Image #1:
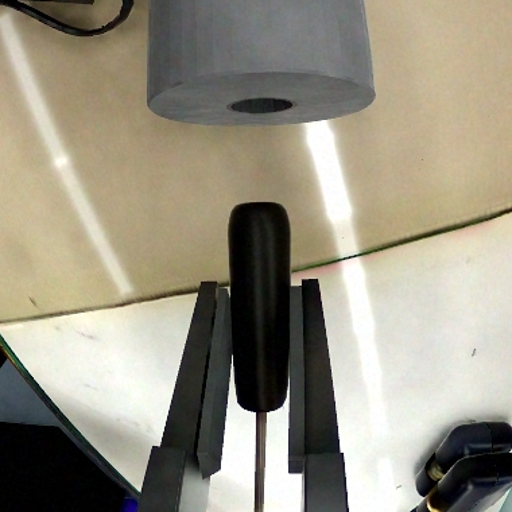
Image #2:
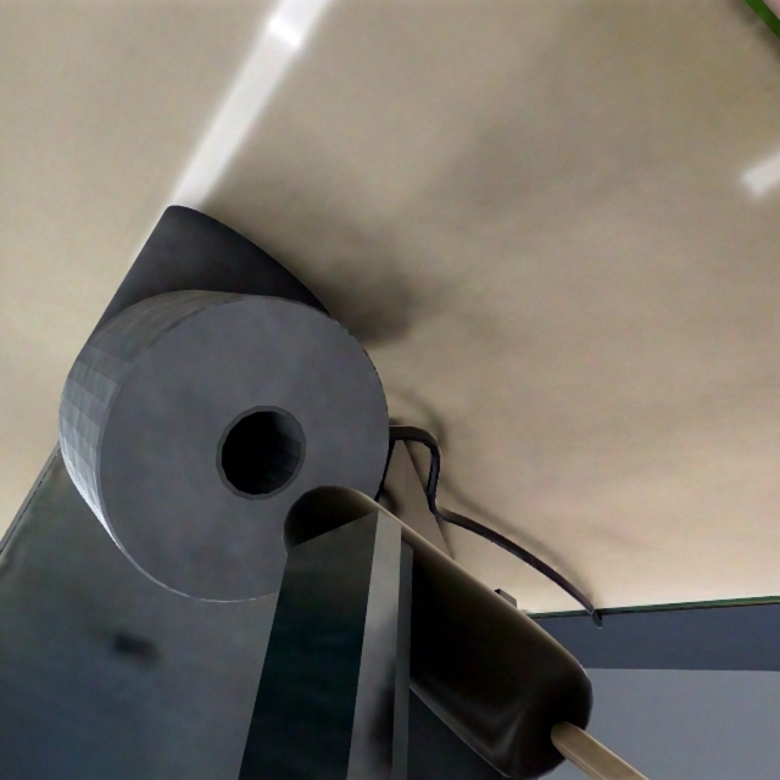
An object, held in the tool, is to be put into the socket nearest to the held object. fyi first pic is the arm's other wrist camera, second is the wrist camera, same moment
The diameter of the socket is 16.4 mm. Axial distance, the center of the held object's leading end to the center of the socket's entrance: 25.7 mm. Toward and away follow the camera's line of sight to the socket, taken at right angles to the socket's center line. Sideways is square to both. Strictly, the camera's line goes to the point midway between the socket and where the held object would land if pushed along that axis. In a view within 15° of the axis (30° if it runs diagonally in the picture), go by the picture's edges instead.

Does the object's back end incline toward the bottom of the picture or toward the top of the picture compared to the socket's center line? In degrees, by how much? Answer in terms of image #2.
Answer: Down, 5 degrees

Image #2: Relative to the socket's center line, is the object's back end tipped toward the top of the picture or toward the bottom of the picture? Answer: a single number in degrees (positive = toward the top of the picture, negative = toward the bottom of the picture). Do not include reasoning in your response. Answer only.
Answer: -5

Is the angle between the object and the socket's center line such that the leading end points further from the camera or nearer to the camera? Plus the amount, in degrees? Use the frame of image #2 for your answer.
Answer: 0 degrees

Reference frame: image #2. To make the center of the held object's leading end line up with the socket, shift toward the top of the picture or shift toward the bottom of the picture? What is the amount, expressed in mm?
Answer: Up, 5 mm
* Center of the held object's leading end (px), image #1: (258, 203)
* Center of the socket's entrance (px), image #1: (261, 106)
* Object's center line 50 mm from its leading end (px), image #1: (261, 394)
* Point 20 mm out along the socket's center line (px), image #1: (264, 180)
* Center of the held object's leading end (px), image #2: (317, 521)
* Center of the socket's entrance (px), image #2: (262, 453)
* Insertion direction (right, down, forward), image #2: [-0.57, -0.15, 0.81]
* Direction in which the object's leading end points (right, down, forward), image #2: [-0.52, -0.22, 0.83]
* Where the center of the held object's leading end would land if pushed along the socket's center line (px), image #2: (253, 480)
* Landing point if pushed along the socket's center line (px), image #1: (254, 101)

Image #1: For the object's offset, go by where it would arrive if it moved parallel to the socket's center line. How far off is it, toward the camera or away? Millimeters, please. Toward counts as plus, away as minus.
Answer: +5 mm

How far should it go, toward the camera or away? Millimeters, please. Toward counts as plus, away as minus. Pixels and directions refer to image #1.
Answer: -5 mm
